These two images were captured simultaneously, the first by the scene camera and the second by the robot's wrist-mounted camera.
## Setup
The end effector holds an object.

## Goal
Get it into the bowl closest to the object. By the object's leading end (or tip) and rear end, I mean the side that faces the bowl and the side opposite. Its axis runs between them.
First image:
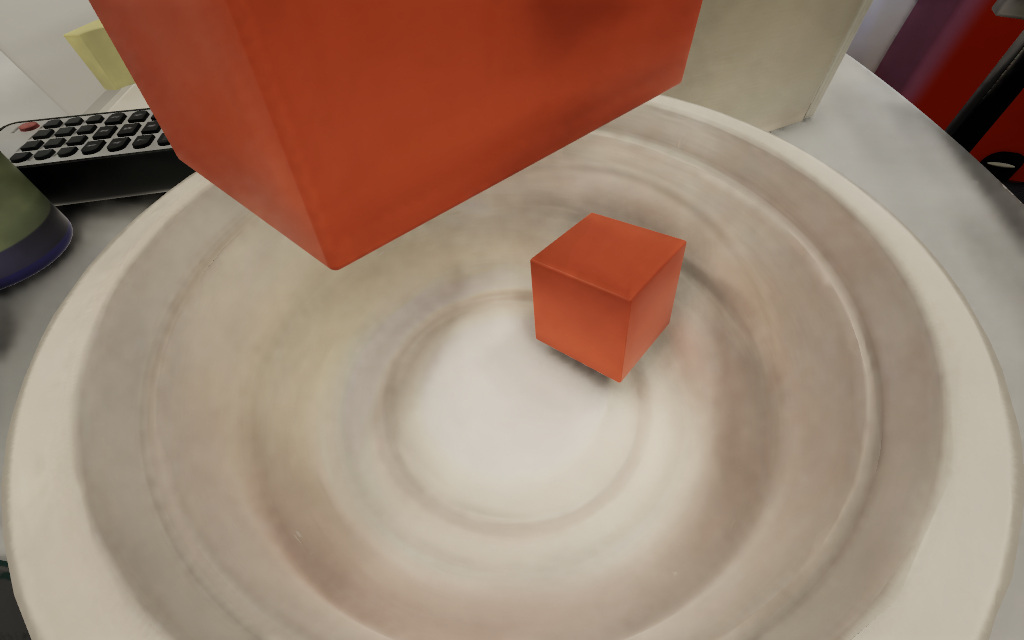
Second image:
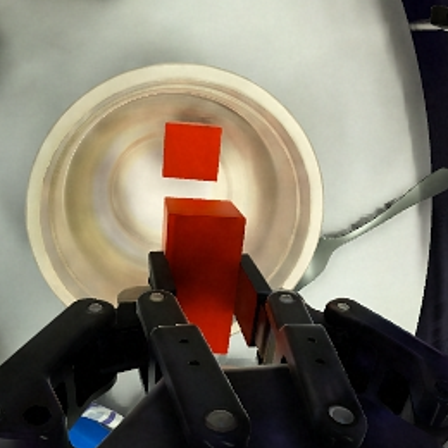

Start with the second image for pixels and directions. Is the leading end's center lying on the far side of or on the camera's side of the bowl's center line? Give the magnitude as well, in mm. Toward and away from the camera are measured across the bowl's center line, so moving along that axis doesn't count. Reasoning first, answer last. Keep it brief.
The second image: leading end at [192, 262], bowl at [179, 221]
The first image: leading end at [473, 116], bowl at [507, 239]
Let g be the gap along the axis, d the offset away from the second image's camera, and s the offset to the right in the second image
s ≈ -0.3 mm
In the second image it looks 19.5 mm out along the axis: 0.35 g + 0.94 d = 19.5
In the first image it looks 15.5 mm out along the axis: 0.78 g - 0.59 d - 0.22 s = 15.5
Solving: g = 27.7 mm, d = 10.4 mm
Answer: 10.4 mm to the far side
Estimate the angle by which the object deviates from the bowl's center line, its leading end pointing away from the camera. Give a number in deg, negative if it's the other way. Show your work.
If it were straight, the object would be seen about 27° from end-on
It's seen about 22° from end-on
Its rear end leans 27 - 22 = 5° towards the camera, so its leading end points away from the camera
Answer: 5
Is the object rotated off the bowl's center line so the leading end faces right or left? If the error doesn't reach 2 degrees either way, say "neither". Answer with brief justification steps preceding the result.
Leading end at [192, 262]
20 mm back along its center line: [197, 280]
If it were straight, that would be at [199, 283]
The difference has a component of 0.5 px left
At about 2.45 px/mm, that's 0.5 / 2.45 = 0.2 mm
Its rear end leans asin(0.2 / 20) = 1° that way, so its leading end points right
Answer: neither
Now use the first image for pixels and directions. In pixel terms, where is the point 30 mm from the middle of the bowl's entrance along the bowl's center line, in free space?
[502, 67]
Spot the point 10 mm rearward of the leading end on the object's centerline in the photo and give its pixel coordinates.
[467, 22]
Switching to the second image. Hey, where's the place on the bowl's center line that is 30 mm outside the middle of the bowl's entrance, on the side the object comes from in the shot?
[187, 244]
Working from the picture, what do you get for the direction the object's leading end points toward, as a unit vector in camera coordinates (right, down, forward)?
[-0.03, -0.42, 0.91]
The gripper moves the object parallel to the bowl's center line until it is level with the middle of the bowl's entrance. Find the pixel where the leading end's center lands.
[185, 239]
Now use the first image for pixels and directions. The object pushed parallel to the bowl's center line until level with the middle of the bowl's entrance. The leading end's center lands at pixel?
[486, 274]
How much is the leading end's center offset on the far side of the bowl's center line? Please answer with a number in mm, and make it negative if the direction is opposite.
-9.5
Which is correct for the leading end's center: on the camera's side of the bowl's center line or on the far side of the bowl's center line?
camera's side
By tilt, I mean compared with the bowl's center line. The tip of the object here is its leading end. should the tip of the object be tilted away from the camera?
yes
